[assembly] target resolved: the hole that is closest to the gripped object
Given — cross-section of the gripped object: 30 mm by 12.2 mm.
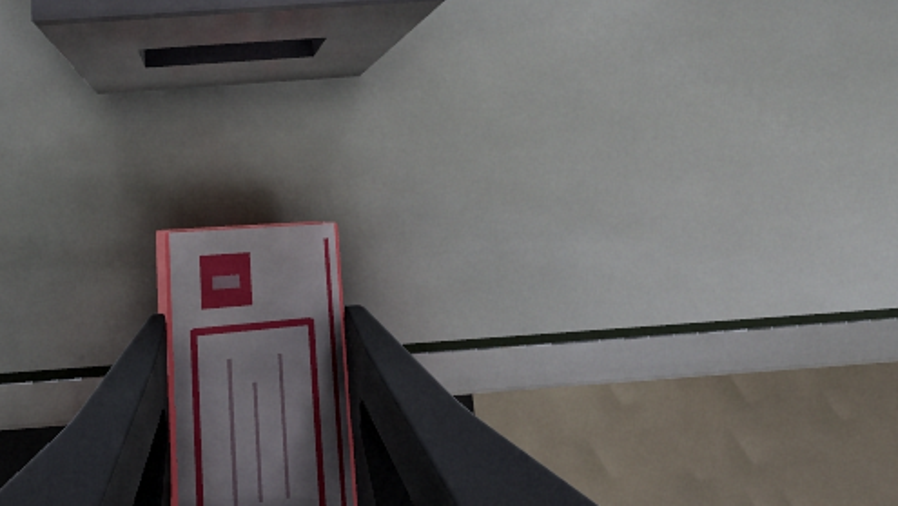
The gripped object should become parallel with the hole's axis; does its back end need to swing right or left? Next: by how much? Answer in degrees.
2° right
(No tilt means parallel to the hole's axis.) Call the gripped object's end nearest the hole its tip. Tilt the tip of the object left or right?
Left
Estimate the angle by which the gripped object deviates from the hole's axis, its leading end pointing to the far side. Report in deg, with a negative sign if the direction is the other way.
-1
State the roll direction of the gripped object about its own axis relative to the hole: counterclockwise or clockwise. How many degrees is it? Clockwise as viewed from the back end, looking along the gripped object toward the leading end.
11° clockwise
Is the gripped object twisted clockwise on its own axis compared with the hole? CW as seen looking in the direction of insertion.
Yes
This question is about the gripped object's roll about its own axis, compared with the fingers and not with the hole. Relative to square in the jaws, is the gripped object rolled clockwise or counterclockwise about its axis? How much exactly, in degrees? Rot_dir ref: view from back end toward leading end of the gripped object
15° clockwise
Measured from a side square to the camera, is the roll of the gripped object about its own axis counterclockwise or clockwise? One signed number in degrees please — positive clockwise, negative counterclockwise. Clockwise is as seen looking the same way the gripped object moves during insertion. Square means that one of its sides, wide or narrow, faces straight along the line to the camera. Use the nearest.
15
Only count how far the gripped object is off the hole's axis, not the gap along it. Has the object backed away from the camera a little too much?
Yes
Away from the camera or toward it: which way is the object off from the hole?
away
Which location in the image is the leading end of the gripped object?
x=244, y=226
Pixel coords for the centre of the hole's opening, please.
x=231, y=53
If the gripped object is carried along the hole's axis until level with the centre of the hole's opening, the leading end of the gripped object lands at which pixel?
x=231, y=61
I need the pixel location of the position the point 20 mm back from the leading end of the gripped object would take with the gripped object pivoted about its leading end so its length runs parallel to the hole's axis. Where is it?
x=254, y=344
